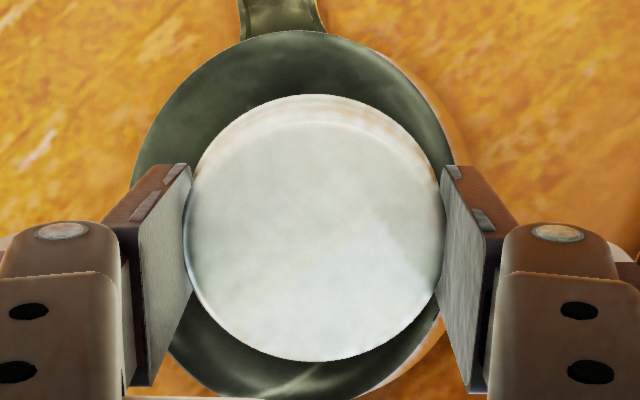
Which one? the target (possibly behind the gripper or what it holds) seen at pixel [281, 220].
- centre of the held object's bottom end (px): (314, 220)
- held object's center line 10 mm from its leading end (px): (314, 240)
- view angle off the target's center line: 12 deg

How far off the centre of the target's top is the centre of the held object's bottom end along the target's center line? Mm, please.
Can't tell exactly from nearly end-on: roughly 1 to 17 mm. A side view would settle it.
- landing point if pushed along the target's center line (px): (324, 220)
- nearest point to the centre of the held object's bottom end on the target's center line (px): (267, 219)

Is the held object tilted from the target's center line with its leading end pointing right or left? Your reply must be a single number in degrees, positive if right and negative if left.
-9

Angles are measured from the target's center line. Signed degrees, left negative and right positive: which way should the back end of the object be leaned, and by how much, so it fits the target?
-9°

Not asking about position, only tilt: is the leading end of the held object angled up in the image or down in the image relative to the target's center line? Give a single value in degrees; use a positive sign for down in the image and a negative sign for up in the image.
-18

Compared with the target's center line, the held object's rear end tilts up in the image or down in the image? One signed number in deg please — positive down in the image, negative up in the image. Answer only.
18
